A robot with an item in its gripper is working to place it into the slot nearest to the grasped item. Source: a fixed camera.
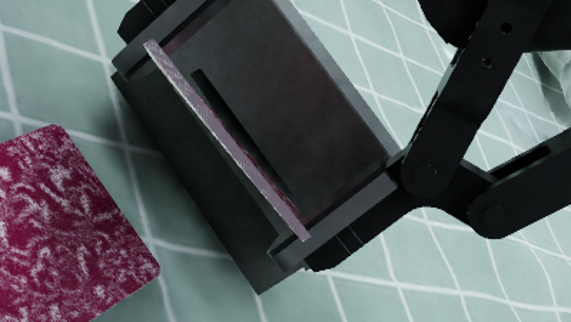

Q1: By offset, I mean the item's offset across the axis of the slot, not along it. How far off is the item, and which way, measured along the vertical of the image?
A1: 2 mm toward the top

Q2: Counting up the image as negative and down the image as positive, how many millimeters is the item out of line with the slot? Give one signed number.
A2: -2 mm

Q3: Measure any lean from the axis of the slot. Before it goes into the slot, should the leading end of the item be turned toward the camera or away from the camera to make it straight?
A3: toward

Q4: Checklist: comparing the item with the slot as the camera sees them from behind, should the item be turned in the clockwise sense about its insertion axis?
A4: Yes

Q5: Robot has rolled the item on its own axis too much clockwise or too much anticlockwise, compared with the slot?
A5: anticlockwise

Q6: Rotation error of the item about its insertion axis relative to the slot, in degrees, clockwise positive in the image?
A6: -4
